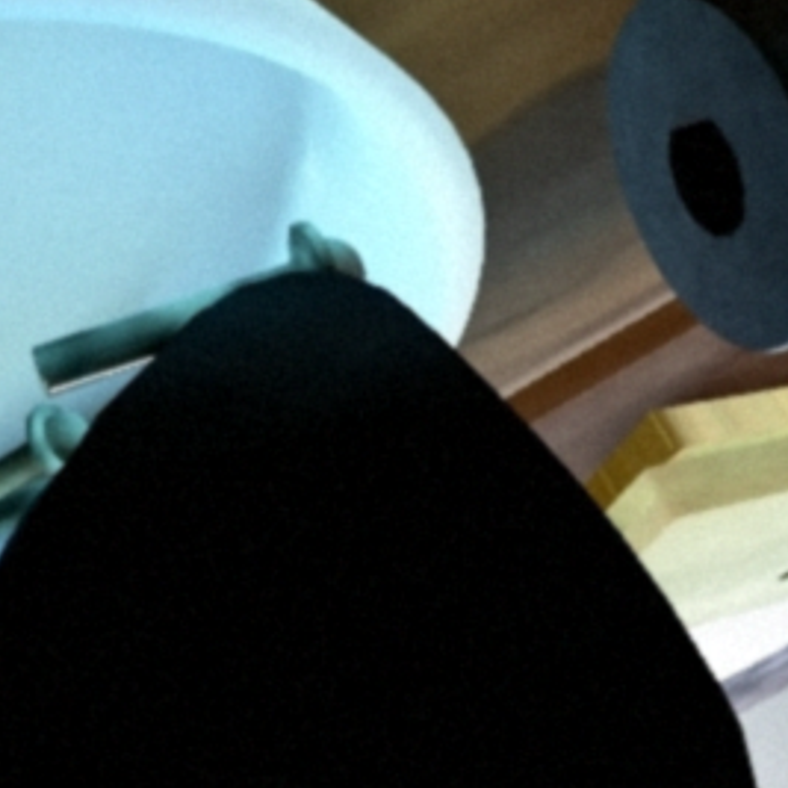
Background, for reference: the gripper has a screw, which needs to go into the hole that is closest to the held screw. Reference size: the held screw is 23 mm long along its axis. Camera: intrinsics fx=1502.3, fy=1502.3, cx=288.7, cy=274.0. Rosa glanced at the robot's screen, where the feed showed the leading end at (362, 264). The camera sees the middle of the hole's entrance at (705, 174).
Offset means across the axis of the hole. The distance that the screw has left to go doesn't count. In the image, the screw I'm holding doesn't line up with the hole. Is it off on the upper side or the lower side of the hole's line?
upper
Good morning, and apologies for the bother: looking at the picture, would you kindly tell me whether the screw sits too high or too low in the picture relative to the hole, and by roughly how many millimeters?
Too high, by 1.7 mm
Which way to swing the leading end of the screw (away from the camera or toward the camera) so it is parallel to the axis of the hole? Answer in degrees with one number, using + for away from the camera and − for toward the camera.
-1
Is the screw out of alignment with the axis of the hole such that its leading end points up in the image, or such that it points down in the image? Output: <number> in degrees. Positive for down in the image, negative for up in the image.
0
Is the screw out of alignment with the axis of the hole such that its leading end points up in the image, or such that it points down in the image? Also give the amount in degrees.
0°
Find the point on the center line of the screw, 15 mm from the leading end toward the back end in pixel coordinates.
(152, 334)
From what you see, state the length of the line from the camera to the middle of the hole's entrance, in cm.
11.2 cm
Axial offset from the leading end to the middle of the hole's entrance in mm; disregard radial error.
26.5 mm
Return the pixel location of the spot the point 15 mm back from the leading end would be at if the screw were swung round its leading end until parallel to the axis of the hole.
(152, 335)
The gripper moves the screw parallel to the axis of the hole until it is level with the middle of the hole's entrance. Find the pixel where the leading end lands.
(700, 150)
